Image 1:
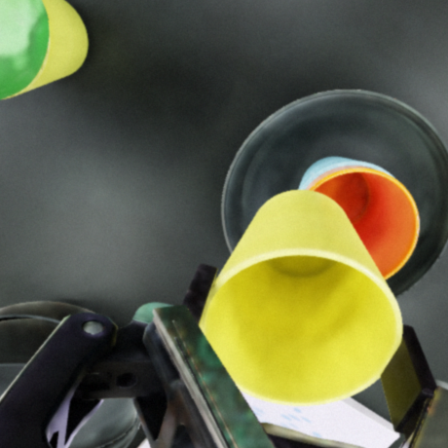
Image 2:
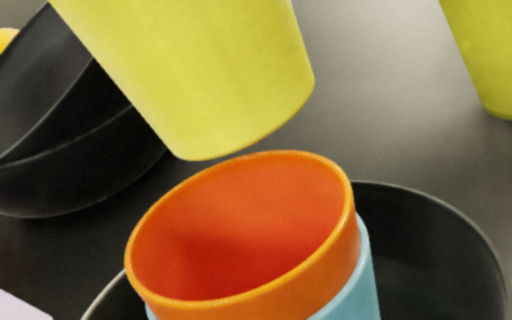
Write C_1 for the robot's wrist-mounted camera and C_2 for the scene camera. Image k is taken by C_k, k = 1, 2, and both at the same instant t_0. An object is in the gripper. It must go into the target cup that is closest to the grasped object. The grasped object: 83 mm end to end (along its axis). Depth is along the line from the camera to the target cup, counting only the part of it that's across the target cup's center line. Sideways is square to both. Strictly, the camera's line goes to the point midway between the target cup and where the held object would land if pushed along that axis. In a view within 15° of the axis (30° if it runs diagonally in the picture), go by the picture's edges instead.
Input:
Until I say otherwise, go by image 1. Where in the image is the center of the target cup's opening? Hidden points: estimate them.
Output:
(355, 232)
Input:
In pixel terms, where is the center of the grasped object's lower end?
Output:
(300, 234)
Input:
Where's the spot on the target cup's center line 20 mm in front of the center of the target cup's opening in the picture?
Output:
(362, 244)
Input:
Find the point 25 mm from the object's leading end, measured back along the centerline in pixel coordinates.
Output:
(300, 258)
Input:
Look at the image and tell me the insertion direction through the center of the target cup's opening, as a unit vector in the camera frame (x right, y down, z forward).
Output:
[-0.05, -0.37, 0.93]
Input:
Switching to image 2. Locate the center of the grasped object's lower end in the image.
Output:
(243, 115)
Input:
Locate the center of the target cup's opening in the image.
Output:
(235, 220)
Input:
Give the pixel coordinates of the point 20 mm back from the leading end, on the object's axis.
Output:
(217, 66)
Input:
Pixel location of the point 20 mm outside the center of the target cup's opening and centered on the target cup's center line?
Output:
(214, 171)
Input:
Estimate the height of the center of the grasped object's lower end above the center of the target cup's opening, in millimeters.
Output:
17.9
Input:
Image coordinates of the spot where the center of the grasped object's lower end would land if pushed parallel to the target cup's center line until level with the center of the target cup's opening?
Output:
(259, 157)
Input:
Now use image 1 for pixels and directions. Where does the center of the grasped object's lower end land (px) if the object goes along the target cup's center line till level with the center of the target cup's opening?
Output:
(298, 224)
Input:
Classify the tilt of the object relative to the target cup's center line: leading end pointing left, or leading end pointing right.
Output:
right
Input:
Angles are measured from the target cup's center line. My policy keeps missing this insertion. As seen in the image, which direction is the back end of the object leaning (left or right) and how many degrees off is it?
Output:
Left, 6.4 degrees
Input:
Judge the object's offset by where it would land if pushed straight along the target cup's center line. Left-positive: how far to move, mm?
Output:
-30.1 mm
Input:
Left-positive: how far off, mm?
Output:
30.1 mm
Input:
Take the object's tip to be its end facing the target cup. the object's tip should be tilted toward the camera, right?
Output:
no
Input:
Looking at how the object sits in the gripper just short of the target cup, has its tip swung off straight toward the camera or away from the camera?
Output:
Its tip has swung 5.9° toward the camera.
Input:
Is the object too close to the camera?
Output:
Yes.
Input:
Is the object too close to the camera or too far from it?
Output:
Too close
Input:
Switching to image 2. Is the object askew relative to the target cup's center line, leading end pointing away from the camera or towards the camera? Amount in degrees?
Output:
6.0° towards
